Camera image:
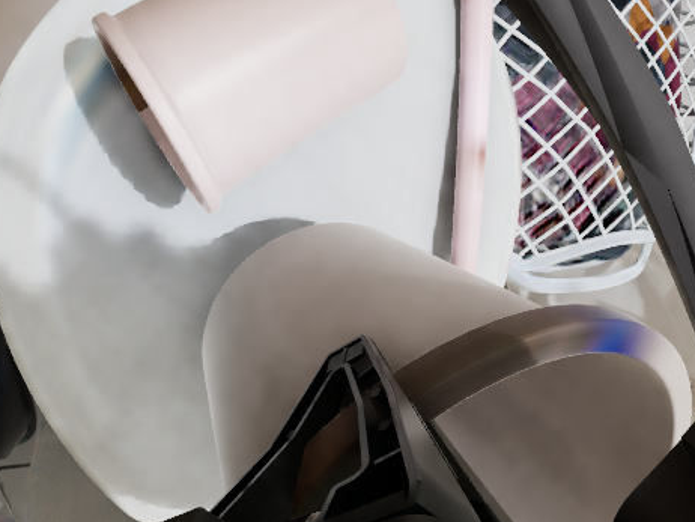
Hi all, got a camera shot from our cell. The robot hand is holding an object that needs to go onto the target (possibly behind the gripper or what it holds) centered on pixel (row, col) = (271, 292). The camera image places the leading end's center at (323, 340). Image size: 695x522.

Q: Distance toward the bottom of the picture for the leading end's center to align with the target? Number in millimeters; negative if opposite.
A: -20.1
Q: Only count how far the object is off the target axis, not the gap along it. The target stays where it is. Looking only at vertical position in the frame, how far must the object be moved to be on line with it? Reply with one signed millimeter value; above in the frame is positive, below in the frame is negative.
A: +20.1 mm
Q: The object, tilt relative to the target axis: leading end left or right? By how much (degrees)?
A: Right, 1°
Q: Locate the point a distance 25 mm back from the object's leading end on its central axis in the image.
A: (340, 362)
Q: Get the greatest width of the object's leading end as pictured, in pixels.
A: 244 px
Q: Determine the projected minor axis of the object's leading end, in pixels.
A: 201 px
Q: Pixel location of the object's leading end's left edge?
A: (202, 361)
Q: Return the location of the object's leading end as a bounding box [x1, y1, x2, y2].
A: [201, 221, 430, 439]
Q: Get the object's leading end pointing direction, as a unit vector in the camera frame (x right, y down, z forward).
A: [-0.37, -0.35, 0.86]
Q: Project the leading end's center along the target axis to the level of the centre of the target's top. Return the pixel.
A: (292, 301)
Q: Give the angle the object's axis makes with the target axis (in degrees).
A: 1°
